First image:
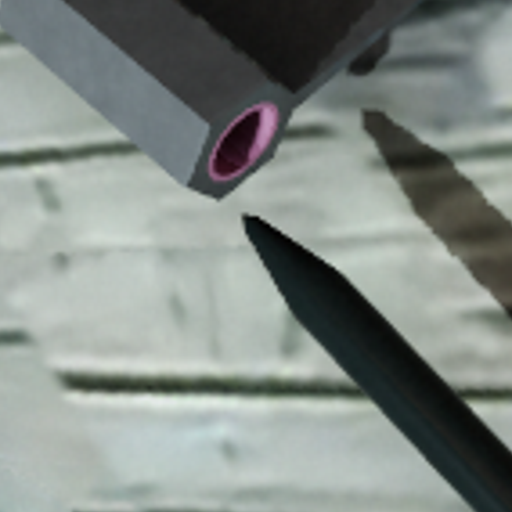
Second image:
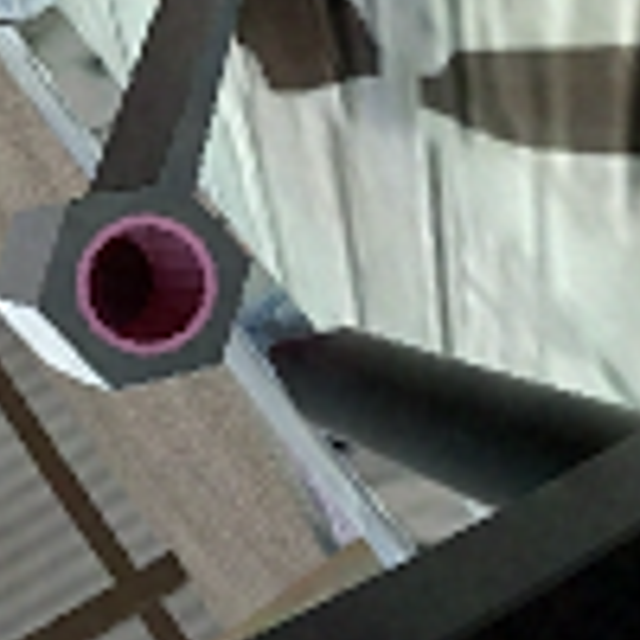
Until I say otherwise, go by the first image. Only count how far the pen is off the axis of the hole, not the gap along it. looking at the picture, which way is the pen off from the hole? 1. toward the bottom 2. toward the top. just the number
1
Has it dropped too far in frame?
Yes
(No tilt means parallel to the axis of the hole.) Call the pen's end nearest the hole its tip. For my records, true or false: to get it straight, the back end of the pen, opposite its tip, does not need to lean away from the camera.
True
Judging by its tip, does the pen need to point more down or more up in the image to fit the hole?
down
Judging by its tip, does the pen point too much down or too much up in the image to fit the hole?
up
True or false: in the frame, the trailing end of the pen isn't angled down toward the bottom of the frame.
False
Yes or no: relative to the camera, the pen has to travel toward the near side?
Yes
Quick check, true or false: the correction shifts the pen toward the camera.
True
